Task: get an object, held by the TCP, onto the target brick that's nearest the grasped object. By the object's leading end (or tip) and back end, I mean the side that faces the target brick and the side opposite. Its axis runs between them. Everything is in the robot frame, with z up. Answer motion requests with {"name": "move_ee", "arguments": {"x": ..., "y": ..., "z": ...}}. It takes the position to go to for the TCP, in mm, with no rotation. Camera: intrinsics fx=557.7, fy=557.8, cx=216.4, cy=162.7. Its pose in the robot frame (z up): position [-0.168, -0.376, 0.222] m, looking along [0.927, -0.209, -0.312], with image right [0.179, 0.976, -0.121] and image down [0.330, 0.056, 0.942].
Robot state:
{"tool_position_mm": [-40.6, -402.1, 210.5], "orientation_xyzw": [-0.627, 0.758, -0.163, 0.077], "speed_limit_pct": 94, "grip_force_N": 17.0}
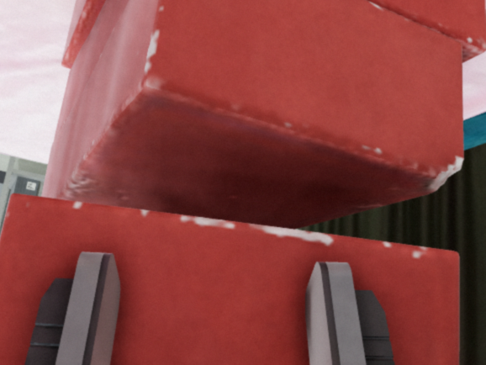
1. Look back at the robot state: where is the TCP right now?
[-40.6, -402.1, 210.5]
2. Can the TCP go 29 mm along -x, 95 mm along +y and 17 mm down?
{"name": "move_ee", "arguments": {"x": -69.6, "y": -307.1, "z": 193.5}}
